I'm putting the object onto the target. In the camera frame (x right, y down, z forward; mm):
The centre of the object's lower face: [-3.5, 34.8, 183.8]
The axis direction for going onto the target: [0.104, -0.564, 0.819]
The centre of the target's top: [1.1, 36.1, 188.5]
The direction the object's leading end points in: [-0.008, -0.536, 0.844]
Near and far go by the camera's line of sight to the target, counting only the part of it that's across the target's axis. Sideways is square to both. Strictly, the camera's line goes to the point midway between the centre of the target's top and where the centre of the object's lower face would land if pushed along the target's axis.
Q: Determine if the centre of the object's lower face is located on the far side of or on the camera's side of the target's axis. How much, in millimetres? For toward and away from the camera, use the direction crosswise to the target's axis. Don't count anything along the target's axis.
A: Camera's side, 3.3 mm

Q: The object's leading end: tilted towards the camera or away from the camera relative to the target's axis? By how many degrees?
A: Away, 3°

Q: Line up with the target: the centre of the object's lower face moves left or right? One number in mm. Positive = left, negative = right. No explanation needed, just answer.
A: -4.6

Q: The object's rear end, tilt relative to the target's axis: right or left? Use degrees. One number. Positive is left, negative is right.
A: -6
